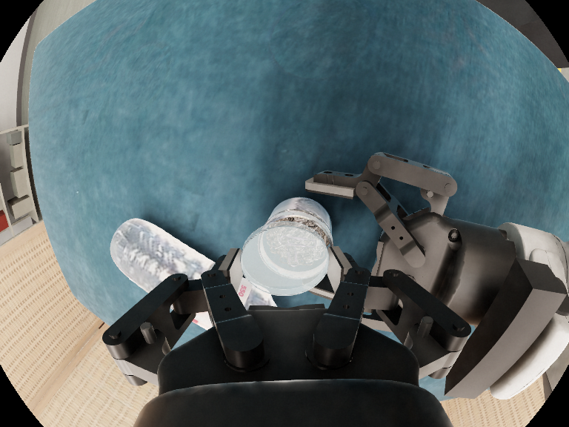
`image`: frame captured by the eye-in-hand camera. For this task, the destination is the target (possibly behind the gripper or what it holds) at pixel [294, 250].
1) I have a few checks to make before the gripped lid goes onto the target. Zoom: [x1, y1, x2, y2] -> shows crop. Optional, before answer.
[200, 170, 360, 330]
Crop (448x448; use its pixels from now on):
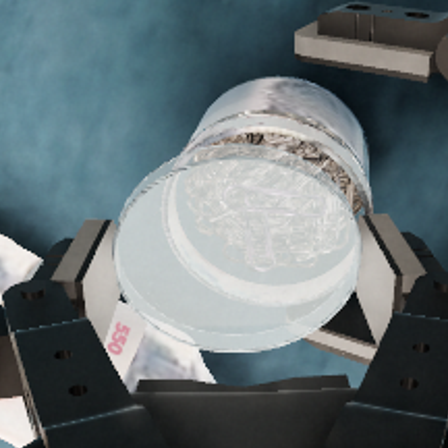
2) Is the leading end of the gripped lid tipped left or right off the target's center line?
Left
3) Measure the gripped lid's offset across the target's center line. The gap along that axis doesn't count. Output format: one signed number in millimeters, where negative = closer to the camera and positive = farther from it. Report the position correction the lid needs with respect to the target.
-2
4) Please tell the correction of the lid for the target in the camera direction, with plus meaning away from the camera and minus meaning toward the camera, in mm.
-2 mm
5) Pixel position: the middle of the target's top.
(264, 224)
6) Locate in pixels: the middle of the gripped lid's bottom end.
(236, 250)
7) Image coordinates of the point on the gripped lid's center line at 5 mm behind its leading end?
(237, 262)
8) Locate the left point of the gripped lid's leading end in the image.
(116, 230)
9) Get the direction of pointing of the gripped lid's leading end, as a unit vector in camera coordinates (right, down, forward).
[-0.02, -0.44, 0.90]
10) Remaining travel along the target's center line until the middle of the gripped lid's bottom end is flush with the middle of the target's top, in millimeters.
12 mm
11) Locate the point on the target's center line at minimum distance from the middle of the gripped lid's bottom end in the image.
(258, 249)
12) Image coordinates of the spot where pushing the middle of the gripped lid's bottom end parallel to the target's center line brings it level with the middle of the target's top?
(244, 225)
